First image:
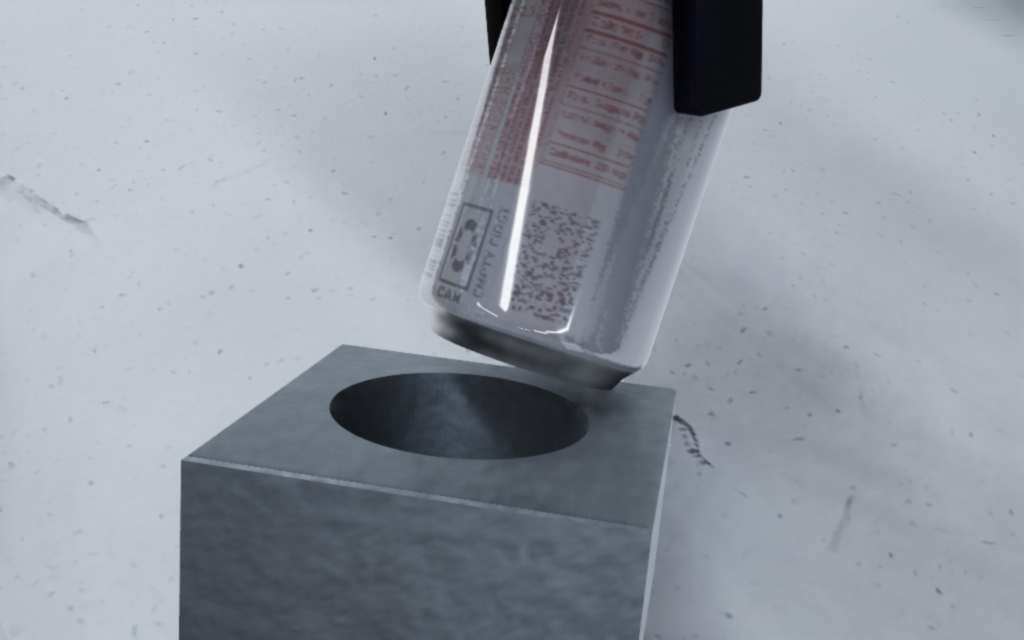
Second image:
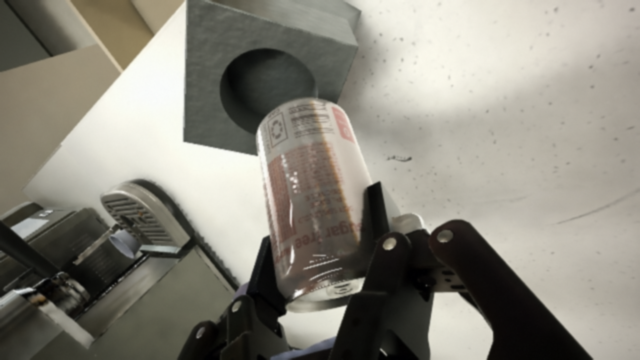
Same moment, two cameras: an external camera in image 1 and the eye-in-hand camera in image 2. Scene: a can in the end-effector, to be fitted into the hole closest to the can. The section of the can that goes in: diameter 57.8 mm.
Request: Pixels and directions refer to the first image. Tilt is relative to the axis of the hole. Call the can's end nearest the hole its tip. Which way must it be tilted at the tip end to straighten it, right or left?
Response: right

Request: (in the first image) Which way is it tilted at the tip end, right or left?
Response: left

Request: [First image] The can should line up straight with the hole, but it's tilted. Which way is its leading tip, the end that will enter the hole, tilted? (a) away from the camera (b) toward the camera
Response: b

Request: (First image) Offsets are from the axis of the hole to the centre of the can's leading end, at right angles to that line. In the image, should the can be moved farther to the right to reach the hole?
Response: No

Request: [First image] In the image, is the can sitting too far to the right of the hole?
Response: Yes

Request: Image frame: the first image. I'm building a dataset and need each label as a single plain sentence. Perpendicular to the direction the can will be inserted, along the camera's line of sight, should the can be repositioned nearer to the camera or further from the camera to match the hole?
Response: It should be repositioned nearer to the camera.
